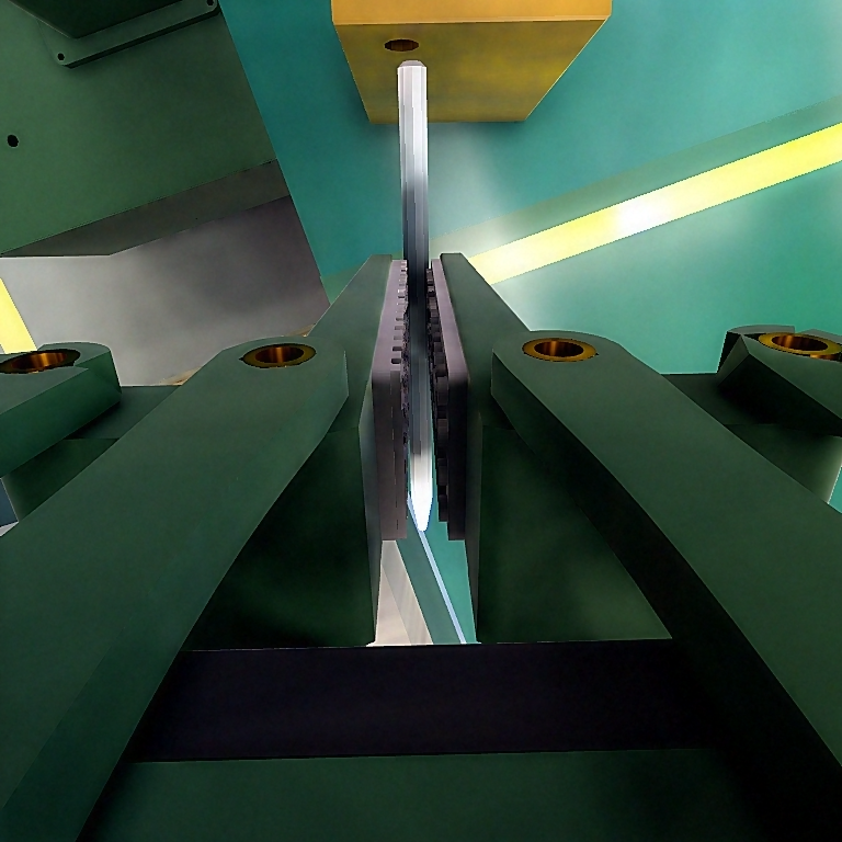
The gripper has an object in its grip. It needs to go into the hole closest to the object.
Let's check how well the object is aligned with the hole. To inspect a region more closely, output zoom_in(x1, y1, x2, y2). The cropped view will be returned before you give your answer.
zoom_in(320, 20, 530, 230)
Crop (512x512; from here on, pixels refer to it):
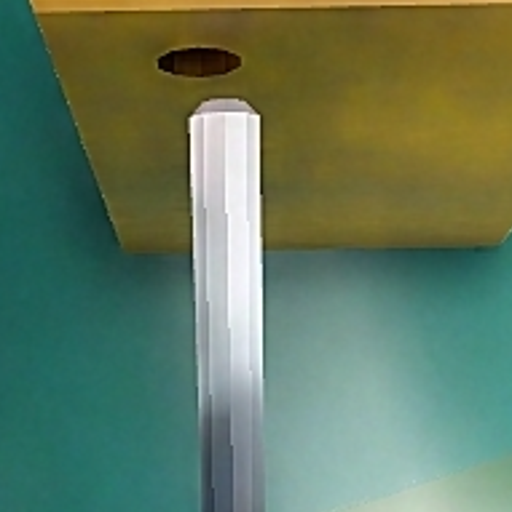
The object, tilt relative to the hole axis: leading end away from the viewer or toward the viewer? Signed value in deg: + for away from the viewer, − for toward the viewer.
-6
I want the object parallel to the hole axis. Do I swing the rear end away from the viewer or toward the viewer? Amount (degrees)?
6° toward
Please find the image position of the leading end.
(224, 103)
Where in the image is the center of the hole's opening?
(199, 62)
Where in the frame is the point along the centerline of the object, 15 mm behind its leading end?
(229, 321)
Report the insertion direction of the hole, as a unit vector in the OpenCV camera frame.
[-0.02, -0.96, -0.29]
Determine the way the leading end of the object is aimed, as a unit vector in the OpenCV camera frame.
[-0.02, -0.92, -0.39]
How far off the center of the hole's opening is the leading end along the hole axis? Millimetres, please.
3.2 mm
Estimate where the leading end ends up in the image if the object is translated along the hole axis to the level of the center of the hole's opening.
(223, 54)
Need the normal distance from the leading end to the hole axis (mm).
2.5
